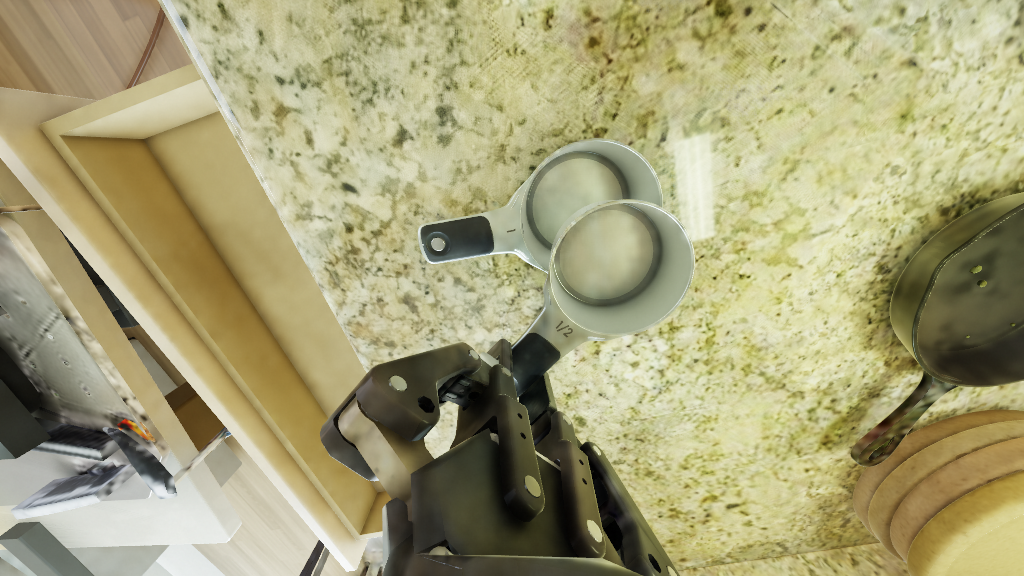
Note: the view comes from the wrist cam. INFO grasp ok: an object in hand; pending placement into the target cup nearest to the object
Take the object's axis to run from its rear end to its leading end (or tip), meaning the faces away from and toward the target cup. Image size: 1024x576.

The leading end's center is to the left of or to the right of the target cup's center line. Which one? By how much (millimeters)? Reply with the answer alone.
right, 9.6 mm

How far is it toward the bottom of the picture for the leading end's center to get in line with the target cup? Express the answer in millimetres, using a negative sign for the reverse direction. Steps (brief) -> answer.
Leading end at [605, 256], target cup at [590, 217]
Gap along the axis ≈ 8.0 mm
Pushed straight in, it lands at [602, 252]
Its miss has a component of 35.4 px toward the bottom of the picture
Scale that way ≈ 1.61 px/mm
Offset = 35.4 / 1.61 = 22.0 mm
Answer: -22.0

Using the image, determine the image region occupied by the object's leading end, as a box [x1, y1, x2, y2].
[550, 200, 661, 306]

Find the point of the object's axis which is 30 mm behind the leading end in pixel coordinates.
[618, 271]

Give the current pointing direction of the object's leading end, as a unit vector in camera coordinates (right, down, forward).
[0.06, -0.34, 0.94]

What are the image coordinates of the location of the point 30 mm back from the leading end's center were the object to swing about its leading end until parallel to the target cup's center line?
[620, 273]
